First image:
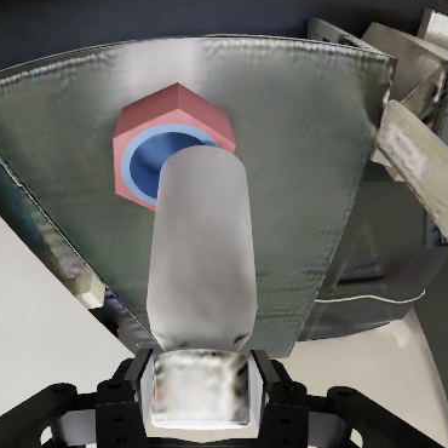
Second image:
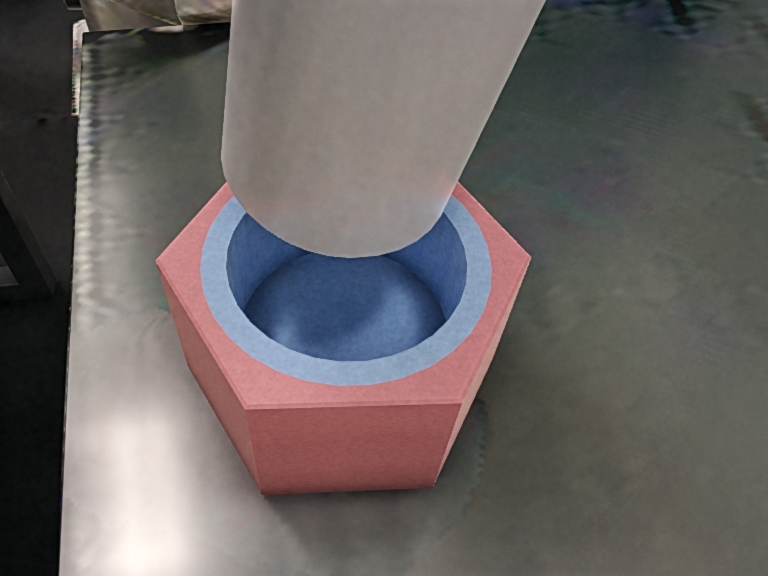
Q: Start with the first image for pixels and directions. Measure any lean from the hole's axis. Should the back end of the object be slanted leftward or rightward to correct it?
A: It should be slanted rightward.

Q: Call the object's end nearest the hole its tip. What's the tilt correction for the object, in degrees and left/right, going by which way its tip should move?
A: 4° left

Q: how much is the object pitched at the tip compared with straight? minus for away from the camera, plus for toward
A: +9°

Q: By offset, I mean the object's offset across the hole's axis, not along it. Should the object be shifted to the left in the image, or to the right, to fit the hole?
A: It should be shifted to the left.
